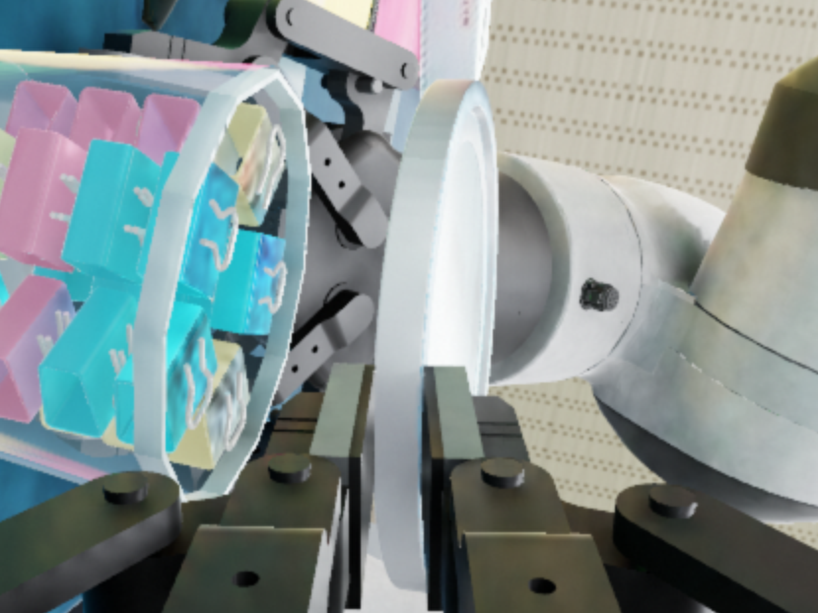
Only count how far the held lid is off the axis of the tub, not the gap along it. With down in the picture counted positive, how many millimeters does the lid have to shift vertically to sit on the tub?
-0.8 mm

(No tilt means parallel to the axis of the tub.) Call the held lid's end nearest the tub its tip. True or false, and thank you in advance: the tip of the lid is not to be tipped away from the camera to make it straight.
True

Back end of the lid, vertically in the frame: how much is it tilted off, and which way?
6°, up
